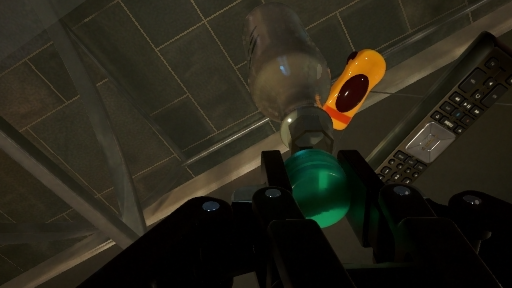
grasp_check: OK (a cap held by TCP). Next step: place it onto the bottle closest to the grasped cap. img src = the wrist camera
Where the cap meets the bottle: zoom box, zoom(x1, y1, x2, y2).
zoom(190, 90, 360, 260)
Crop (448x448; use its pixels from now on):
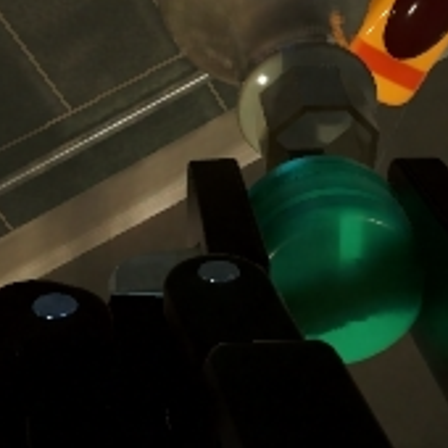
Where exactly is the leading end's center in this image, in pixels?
(316, 230)
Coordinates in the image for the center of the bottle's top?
(322, 152)
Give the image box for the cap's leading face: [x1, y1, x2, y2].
[229, 153, 402, 303]
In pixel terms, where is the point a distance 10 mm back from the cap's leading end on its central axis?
(328, 266)
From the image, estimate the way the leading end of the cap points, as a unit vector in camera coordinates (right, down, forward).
[-0.05, -0.44, 0.90]
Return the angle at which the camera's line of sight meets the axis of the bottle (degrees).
36.1°
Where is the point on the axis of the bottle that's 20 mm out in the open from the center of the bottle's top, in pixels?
(346, 222)
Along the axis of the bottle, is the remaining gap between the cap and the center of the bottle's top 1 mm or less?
no
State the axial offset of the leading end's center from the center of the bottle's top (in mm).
29.6 mm
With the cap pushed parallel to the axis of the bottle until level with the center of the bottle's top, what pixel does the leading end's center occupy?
(284, 123)
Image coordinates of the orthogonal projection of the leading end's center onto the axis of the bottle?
(358, 260)
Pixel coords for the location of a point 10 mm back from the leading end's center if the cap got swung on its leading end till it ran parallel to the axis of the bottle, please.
(329, 274)
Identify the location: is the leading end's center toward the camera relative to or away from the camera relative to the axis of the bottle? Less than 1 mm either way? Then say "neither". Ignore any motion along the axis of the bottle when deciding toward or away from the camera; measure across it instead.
toward
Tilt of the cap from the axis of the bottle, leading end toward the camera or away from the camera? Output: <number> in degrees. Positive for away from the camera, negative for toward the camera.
7.7
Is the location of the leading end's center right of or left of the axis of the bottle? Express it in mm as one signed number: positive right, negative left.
-4.7
